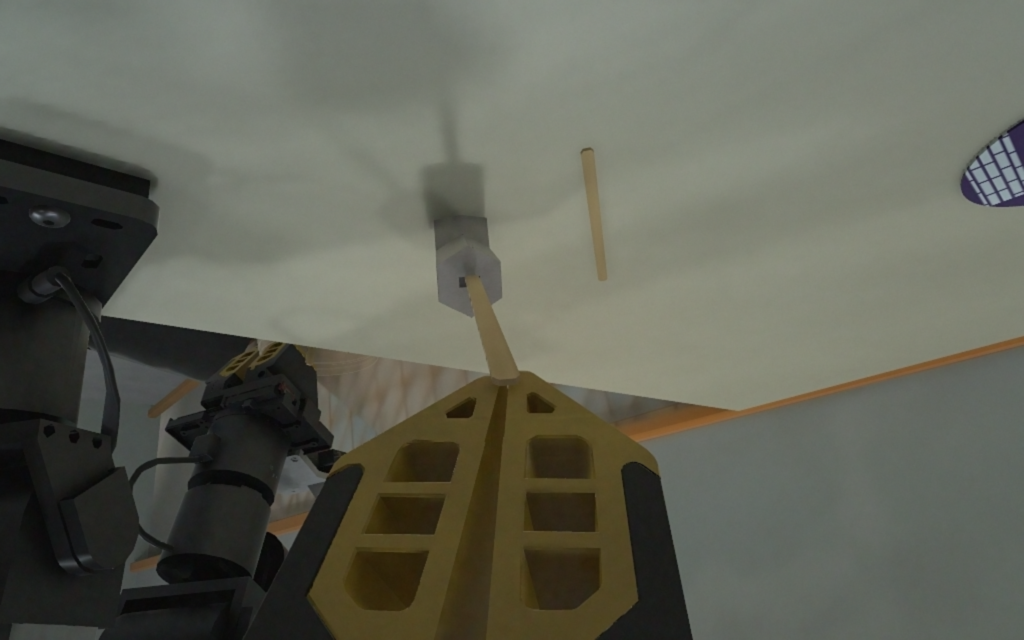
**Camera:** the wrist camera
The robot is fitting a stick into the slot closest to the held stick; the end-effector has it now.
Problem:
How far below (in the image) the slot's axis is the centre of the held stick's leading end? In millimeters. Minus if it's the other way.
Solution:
-2.1
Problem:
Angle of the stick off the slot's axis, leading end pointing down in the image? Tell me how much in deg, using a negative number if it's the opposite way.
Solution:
0
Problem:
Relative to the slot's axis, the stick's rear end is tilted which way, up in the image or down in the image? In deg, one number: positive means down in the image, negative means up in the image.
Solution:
0
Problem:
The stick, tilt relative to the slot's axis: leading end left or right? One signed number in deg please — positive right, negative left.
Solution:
0
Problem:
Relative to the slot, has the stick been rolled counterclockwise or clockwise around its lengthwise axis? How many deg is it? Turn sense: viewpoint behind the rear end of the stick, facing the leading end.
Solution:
0°
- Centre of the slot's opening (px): (469, 281)
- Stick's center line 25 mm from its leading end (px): (475, 287)
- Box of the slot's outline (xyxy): [458, 276, 480, 287]
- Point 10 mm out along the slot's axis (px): (471, 285)
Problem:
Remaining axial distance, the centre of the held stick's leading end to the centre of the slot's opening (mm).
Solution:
Hard to tell from nearly end-on: roughly 0 to 24 mm. A side view would help.
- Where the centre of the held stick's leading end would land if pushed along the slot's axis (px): (471, 276)
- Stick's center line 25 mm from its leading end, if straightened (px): (475, 287)
